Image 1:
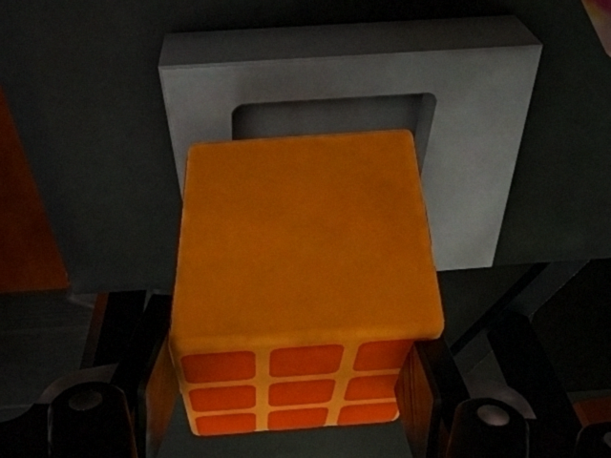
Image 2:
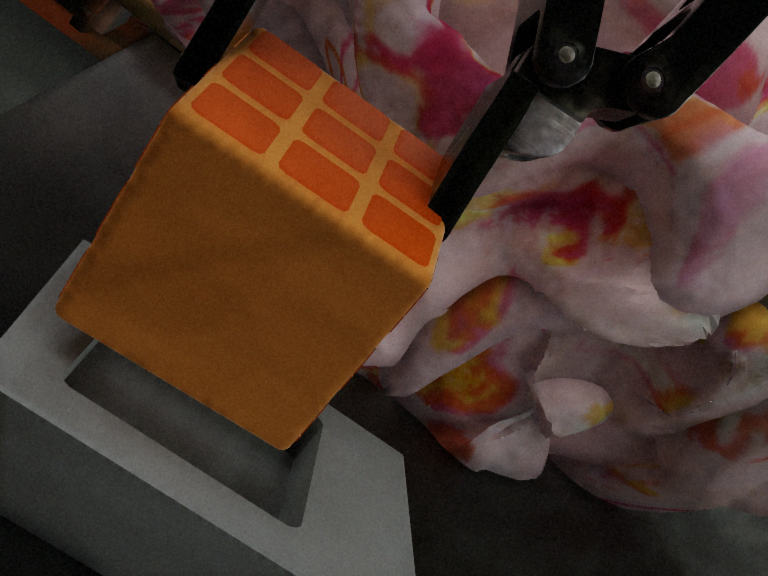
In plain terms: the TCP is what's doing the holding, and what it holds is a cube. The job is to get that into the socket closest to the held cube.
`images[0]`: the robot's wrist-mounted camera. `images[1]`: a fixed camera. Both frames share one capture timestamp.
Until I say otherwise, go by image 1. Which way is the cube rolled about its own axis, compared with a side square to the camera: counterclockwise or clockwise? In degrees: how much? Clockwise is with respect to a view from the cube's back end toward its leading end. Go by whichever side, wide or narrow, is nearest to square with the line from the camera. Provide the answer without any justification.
1° clockwise
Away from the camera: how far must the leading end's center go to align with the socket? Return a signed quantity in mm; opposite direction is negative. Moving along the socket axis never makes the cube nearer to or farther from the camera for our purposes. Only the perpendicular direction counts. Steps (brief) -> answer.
Image 1: leading end at [295, 200], socket at [327, 181]
Image 2: leading end at [210, 321], socket at [210, 403]
Let g be the gap along the axis, d the offset away from image 1's camera, and s the offset to the right in image 1
s ≈ -10.1 mm
In image 1 it looks 3.2 mm out along the axis: 0.58 g + 0.81 d + 0.04 s = 3.2
In image 2 it looks 14.4 mm out along the axis: 0.9 g - 0.41 d + 0.13 s = 14.4
Solving: g = 14.7 mm, d = -6.1 mm
Final answer: 6.1
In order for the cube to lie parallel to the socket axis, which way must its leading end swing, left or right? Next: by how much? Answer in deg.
3° left
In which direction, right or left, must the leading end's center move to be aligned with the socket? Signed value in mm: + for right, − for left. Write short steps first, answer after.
Leading end at [295, 200], socket at [327, 181]
Gap along the axis ≈ 14.6 mm
Pushed straight in, it lands at [291, 171]
Its miss has a component of 33.0 px left
Scale that way ≈ 3.28 px/mm
Offset = 33.0 / 3.28 = 10.1 mm
Final answer: 10.1
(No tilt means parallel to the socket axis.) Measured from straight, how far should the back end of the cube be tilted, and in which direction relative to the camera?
14°, toward the camera
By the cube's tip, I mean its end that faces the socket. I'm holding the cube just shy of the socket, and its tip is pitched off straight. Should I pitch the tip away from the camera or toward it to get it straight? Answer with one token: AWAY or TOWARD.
AWAY
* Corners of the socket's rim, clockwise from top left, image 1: [217, 105], [436, 92], [417, 244], [235, 257]
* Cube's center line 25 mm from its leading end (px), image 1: [301, 274]
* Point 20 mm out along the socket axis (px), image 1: [335, 222]
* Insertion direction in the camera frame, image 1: [-0.09, -0.63, 0.77]
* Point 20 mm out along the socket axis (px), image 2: [261, 338]
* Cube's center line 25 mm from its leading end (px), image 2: [268, 247]
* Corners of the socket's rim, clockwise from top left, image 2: [121, 285], [321, 419], [314, 542], [61, 381]
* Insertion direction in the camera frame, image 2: [-0.61, 0.75, 0.25]
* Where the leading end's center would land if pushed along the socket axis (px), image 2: [174, 368]
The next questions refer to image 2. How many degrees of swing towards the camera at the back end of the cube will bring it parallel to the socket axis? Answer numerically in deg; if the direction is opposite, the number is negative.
-15
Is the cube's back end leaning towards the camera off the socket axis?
Yes
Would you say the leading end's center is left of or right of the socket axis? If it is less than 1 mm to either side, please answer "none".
Left
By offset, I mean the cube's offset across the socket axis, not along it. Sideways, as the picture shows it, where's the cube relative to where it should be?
Too far left
